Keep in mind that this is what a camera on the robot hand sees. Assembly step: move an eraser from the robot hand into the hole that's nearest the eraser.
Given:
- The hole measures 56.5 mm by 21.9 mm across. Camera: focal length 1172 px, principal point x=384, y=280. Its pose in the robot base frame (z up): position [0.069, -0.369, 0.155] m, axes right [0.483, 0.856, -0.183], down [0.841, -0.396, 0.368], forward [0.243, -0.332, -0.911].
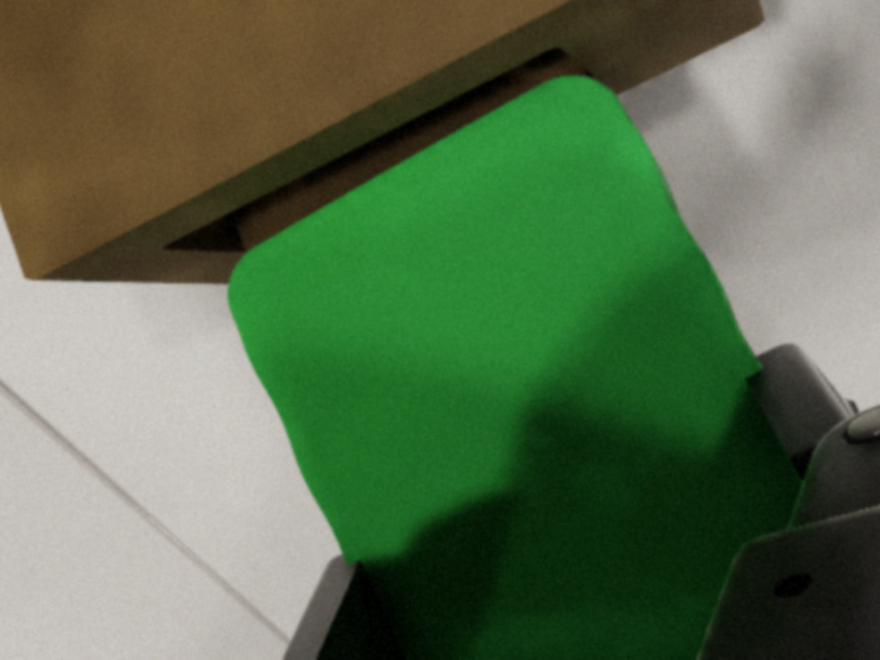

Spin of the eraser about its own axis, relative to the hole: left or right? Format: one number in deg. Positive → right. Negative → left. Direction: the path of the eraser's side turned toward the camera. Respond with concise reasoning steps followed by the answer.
Across its leading end, its midline runs from x=258, y=263 to x=580, y=81
Matched to the hole, that would run from x=265, y=264 to x=577, y=78
So it's rolled about 5° right
Answer: 5

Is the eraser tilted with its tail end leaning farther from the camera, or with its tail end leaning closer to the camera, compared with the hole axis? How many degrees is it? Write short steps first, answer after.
Leading end at x=413, y=176
50 mm back along its center line: x=591, y=529
If it were straight, that would be at x=562, y=541
The difference has a component of 0.8 px closer to the camera
At about 0.86 px/mm, that's 0.8 / 0.86 = 0.9 mm
Its tail end leans asin(0.9 / 50) = 1° that way, so its leading end points farther from the camera
Answer: Closer, 1 degree

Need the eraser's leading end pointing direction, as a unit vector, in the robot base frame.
[-0.91, -0.08, -0.41]

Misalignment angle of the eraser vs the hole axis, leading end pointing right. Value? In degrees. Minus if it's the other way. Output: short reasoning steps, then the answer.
Leading end at x=413, y=176
50 mm back along its center line: x=591, y=529
If it were straight, that would be at x=562, y=541
The difference has a component of 31.5 px right
At about 8.12 px/mm, that's 31.5 / 8.12 = 3.9 mm
Its tail end leans asin(3.9 / 50) = 4° that way, so its leading end points left
Answer: -4

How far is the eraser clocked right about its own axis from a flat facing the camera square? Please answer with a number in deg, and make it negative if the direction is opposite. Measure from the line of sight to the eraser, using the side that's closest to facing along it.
-10

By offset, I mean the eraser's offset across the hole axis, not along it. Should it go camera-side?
Yes.

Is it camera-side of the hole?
No.

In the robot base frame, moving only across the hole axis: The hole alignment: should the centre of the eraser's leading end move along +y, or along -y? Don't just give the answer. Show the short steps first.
Move right ≈ -3.5 mm, along [0.12, 0.96, -0.27]
Move farther from the camera ≈ -2.8 mm, along [0.40, -0.29, -0.87]
y: -3.5 × 0.96 + -2.8 × -0.29 = -2.5 mm
Answer: -y

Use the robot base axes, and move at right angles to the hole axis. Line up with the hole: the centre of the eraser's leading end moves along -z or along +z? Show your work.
Move right ≈ -3.5 mm, along [0.12, 0.96, -0.27]
Move farther from the camera ≈ -2.8 mm, along [0.40, -0.29, -0.87]
z: -3.5 × -0.27 + -2.8 × -0.87 = 3.4 mm
Answer: +z

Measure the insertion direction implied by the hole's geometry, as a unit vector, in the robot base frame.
[-0.91, 0.00, -0.41]
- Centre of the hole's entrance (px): x=379, y=163
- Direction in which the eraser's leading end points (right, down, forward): [-0.43, -0.88, 0.18]
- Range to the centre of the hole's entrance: 15.2 cm
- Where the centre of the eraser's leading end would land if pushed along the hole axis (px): x=406, y=158
